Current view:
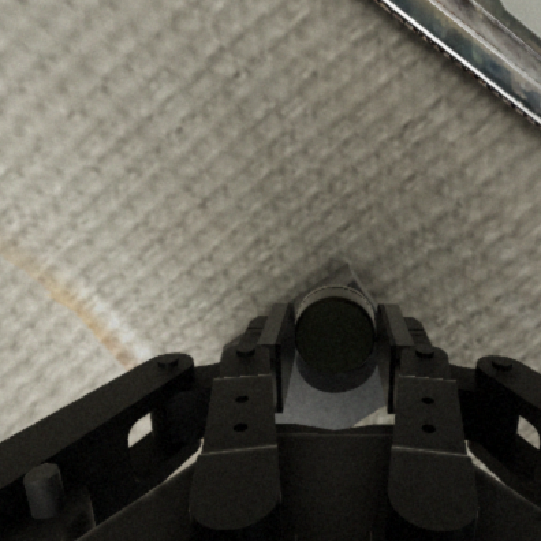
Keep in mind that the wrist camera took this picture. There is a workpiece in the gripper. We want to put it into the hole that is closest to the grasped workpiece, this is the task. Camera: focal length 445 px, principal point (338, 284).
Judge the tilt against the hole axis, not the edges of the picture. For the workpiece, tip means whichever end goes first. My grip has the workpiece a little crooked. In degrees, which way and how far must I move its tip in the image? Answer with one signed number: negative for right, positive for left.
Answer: 5°
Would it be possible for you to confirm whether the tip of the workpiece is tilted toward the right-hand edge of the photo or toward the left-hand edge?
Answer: It is tilted toward the right-hand edge.
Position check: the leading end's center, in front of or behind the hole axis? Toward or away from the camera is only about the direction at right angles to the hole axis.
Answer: in front
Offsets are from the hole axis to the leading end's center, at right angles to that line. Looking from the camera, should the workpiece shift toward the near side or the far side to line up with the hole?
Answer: Far side
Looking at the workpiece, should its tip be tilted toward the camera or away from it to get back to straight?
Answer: toward
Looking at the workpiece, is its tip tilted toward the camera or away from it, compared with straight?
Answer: away
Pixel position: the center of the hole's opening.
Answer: (337, 357)
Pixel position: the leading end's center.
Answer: (335, 322)
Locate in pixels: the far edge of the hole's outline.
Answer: (345, 391)
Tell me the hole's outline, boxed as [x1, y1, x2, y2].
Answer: [296, 319, 378, 392]
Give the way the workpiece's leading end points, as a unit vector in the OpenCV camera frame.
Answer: [0.00, -0.23, 0.97]
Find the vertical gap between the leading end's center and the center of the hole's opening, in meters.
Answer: 0.005 m
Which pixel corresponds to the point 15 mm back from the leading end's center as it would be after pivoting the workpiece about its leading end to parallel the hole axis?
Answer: (339, 339)
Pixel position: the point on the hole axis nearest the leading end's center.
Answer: (339, 363)
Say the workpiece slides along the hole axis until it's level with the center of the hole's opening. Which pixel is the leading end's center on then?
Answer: (334, 316)
